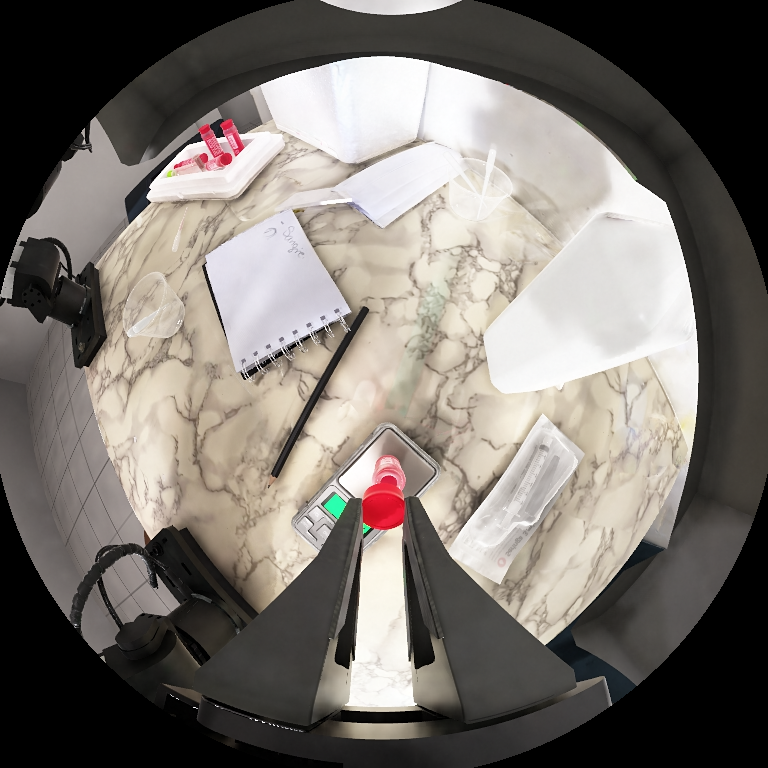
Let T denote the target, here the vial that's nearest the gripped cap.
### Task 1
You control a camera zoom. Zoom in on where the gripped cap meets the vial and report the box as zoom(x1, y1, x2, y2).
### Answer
zoom(320, 410, 420, 510)
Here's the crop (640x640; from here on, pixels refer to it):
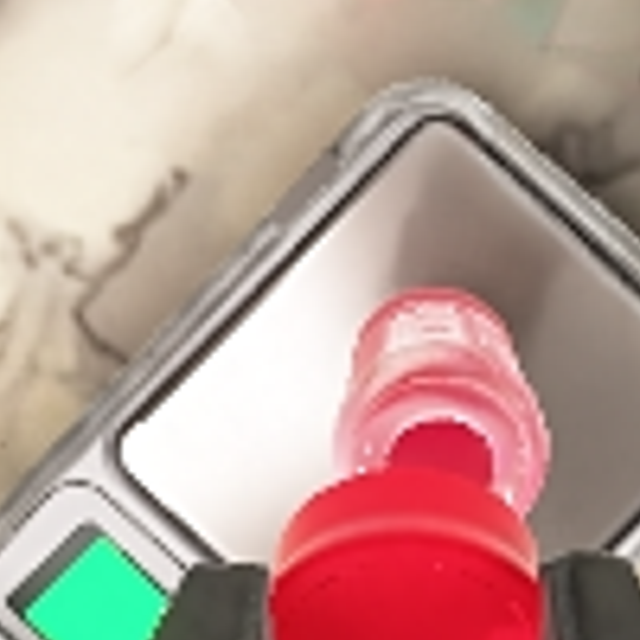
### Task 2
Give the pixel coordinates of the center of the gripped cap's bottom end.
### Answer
[406, 568]
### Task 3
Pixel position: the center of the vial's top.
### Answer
[441, 474]
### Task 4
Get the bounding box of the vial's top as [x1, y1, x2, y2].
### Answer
[345, 382, 536, 565]
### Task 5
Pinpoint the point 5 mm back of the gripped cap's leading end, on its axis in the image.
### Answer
[405, 619]
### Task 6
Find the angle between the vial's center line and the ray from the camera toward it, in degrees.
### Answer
12
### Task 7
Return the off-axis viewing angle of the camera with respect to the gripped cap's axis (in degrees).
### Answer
38
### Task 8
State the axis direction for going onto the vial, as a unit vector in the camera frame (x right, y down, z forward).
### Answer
[0.00, 0.16, 0.99]
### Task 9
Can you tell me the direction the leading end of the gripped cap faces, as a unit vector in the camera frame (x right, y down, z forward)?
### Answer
[0.00, -0.24, 0.97]
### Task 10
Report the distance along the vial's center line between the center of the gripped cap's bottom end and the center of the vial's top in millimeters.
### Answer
Can't tell exactly when looking along the axis: roughly 27 to 43 mm. A side view would help.
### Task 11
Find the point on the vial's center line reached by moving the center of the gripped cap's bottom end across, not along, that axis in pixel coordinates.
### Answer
[450, 592]
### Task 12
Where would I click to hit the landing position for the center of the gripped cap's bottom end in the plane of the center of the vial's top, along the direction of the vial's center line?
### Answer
[407, 456]
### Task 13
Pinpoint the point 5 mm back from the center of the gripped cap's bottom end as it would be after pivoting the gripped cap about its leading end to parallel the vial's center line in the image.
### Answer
[405, 590]
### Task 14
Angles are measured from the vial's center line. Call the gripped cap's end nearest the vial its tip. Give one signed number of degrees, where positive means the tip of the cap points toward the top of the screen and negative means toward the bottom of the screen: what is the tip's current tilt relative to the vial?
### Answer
23
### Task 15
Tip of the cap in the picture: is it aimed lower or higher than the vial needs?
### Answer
higher
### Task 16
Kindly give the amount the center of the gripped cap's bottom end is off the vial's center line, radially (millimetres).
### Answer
3.1
